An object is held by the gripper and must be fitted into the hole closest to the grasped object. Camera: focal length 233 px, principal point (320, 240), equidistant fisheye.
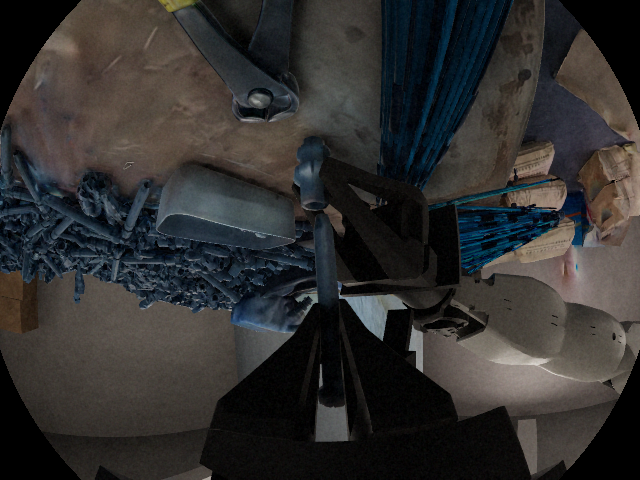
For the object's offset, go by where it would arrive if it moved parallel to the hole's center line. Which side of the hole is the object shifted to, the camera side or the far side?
The far side, 2.5 mm.
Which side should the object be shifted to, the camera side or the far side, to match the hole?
The camera side, 2.5 mm.
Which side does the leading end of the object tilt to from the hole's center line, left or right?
Left
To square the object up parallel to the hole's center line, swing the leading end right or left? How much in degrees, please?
Right, 2°
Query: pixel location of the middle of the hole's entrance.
(315, 205)
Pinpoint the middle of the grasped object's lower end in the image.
(321, 215)
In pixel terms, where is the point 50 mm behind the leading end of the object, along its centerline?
(329, 310)
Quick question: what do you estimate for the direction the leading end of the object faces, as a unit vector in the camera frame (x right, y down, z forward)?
[-0.07, -0.97, 0.25]
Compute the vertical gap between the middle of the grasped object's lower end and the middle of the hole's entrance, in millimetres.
5.0 mm
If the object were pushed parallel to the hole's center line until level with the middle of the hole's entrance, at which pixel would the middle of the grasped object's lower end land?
(321, 207)
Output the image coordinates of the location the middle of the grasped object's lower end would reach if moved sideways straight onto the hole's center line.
(315, 214)
